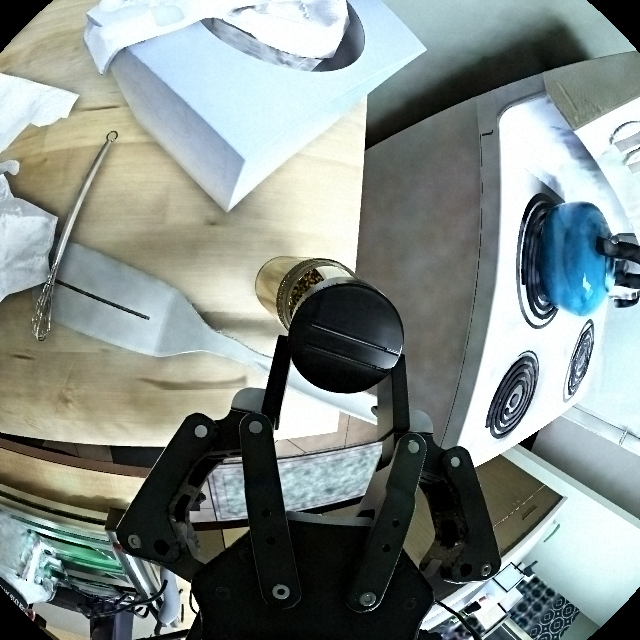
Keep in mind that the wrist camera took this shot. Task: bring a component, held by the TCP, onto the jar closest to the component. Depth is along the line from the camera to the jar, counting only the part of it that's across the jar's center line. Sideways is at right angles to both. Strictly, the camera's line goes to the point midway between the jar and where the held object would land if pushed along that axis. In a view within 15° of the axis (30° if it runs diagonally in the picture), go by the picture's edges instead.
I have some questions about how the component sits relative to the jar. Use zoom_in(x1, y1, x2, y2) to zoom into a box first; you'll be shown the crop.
zoom_in(220, 200, 420, 400)
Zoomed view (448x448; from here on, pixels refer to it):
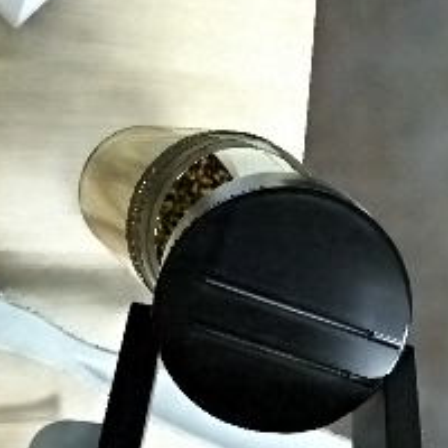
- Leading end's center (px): [275, 287]
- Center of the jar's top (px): [242, 236]
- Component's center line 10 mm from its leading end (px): [280, 302]
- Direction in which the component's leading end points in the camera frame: [-0.01, -0.27, 0.96]
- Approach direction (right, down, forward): [-0.36, -0.22, 0.91]
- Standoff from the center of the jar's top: 12.6 mm
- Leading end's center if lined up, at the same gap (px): [266, 247]
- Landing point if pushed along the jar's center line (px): [252, 273]

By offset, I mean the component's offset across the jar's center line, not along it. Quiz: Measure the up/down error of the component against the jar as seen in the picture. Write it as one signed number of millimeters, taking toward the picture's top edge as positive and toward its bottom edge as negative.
-6.5 mm

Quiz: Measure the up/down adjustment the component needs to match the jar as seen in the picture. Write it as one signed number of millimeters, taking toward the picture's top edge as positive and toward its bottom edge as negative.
+6.5 mm

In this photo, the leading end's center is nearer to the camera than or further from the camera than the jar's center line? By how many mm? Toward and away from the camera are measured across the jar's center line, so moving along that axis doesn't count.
6.5 mm further

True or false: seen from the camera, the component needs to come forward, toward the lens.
True

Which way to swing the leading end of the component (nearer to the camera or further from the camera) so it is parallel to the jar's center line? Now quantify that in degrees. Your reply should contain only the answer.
17 deg nearer

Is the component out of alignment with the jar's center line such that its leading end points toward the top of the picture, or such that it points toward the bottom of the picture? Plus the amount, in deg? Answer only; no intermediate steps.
12 deg up
